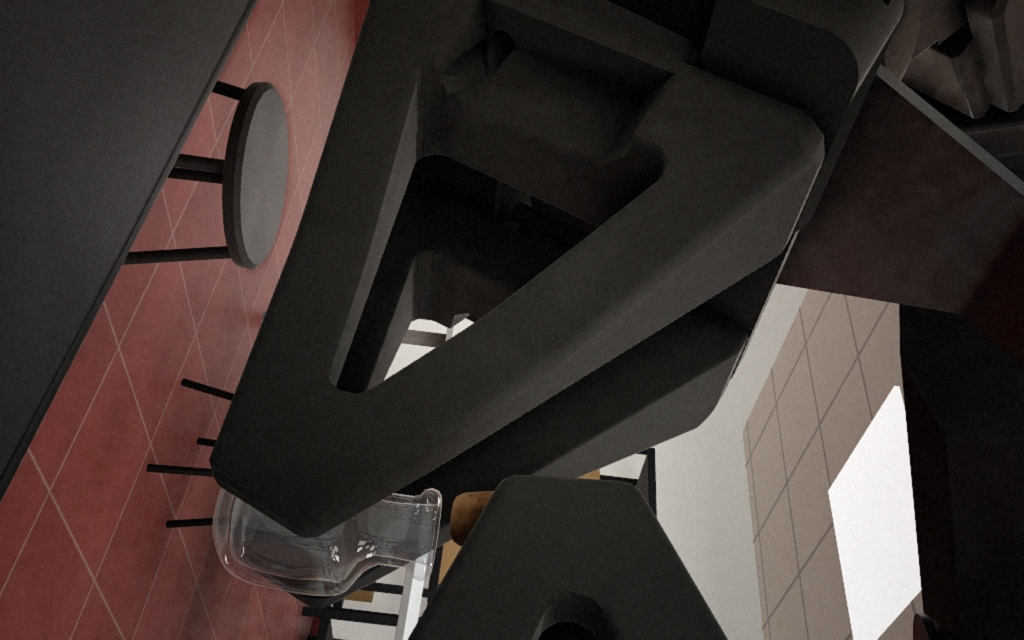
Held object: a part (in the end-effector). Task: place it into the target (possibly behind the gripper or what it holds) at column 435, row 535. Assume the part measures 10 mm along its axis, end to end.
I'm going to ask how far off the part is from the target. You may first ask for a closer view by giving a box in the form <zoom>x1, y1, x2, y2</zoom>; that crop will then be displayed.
<zoom>330, 410, 530, 610</zoom>
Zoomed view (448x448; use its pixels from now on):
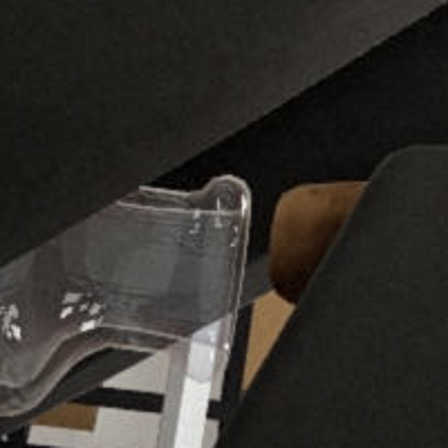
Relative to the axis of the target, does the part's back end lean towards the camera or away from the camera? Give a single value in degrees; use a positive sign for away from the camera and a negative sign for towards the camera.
-14
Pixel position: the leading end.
[276, 241]
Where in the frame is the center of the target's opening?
[235, 280]
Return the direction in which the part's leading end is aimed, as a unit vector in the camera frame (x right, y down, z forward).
[-0.97, -0.06, 0.22]
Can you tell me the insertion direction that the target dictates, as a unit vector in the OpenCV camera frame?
[-0.99, -0.12, -0.01]
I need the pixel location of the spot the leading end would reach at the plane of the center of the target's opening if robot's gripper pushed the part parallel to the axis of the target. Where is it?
[234, 236]
